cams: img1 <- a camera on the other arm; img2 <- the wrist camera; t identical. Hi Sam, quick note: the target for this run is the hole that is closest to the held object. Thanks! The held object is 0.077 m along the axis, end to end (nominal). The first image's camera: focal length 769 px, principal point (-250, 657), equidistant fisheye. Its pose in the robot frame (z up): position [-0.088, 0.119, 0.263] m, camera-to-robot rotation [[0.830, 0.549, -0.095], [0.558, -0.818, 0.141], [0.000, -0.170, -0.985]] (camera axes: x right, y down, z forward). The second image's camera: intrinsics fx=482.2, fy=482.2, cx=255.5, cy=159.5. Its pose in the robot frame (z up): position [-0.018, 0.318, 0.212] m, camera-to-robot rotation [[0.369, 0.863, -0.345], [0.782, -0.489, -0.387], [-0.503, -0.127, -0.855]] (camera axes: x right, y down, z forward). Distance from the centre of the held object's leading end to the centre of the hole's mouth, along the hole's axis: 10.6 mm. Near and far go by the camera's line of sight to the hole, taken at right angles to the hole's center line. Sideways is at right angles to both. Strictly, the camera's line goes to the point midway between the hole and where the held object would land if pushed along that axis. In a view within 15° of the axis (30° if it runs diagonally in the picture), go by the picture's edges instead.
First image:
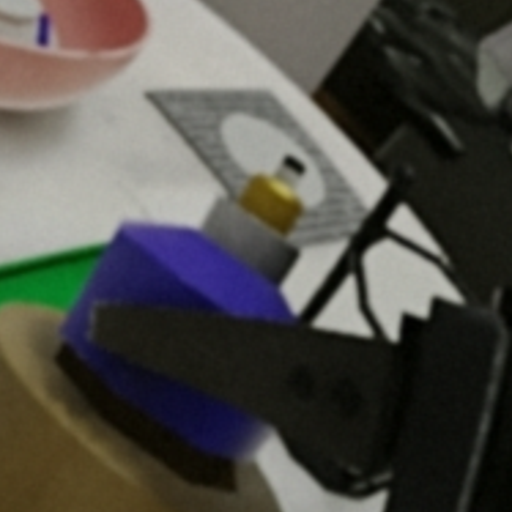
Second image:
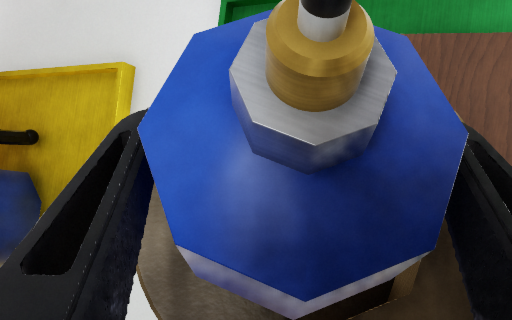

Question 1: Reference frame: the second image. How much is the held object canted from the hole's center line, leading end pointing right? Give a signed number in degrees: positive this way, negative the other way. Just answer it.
1
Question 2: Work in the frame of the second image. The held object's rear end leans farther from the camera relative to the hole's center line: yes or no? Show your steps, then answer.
Leading end at (291, 187)
50 mm back along its center line: (309, 89)
If it were straight, that would be at (310, 97)
The difference has a component of 7.5 px farther from the camera
At about 4.95 px/mm, that's 7.5 / 4.95 = 1.5 mm
Its rear end leans asin(1.5 / 50) = 2° that way, so its leading end points closer to the camera
Answer: yes
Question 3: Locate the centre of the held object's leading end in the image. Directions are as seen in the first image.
(158, 382)
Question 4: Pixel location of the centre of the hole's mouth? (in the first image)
(150, 410)
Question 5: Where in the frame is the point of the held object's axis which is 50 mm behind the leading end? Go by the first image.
(250, 239)
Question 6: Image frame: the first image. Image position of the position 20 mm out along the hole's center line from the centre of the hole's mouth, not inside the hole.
(188, 359)
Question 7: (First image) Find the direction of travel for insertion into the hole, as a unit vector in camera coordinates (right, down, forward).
[-0.30, 0.58, 0.75]
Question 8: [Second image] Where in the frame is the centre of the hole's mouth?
(316, 203)
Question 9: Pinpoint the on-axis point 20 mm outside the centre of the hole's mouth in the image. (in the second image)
(325, 180)
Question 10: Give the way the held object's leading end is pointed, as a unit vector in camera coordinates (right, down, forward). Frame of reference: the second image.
[0.01, 0.40, 0.92]
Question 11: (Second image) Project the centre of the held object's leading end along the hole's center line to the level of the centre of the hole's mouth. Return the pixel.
(289, 198)
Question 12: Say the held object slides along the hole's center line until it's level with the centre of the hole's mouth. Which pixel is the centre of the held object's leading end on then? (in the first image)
(138, 410)
